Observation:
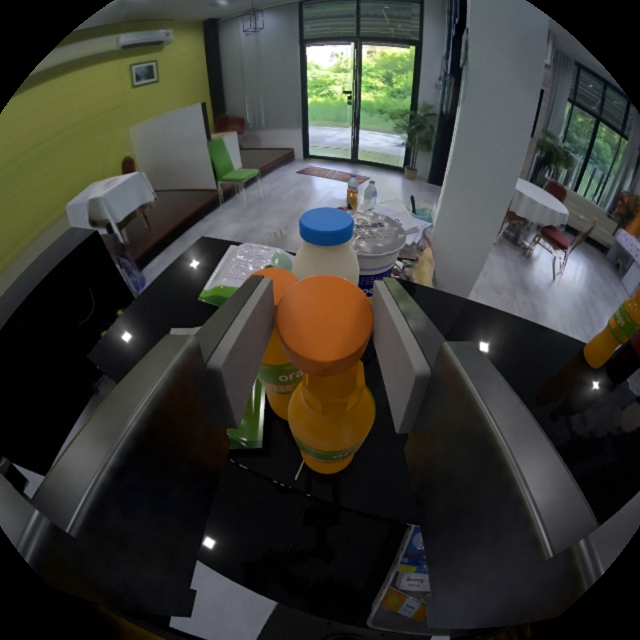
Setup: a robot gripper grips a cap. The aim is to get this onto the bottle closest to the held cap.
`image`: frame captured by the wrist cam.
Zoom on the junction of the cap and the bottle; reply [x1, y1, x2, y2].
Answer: [240, 260, 420, 440]
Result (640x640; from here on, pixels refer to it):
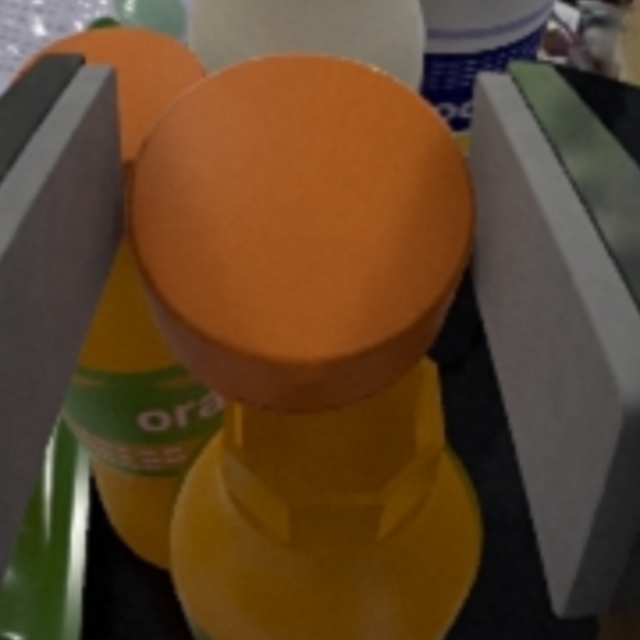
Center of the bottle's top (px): (333, 405)
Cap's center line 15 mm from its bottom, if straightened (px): (299, 172)
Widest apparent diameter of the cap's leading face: 302 px
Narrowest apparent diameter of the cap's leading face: 279 px
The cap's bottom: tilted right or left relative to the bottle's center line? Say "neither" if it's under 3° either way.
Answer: neither
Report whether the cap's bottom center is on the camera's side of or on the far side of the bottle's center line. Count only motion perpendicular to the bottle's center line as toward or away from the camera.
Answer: Far side
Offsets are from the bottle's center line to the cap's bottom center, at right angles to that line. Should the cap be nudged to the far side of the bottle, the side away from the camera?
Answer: No
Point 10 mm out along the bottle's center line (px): (336, 360)
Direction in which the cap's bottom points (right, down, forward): [0.00, 0.44, 0.90]
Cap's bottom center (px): (299, 268)
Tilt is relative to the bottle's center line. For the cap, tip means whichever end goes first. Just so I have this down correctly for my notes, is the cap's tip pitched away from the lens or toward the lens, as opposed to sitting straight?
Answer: Away
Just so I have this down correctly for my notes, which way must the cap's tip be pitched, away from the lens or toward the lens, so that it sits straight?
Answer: Toward
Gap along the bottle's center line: 15.7 mm
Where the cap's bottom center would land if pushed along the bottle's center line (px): (298, 346)
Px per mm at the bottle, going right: 8.7
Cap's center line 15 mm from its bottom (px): (300, 205)
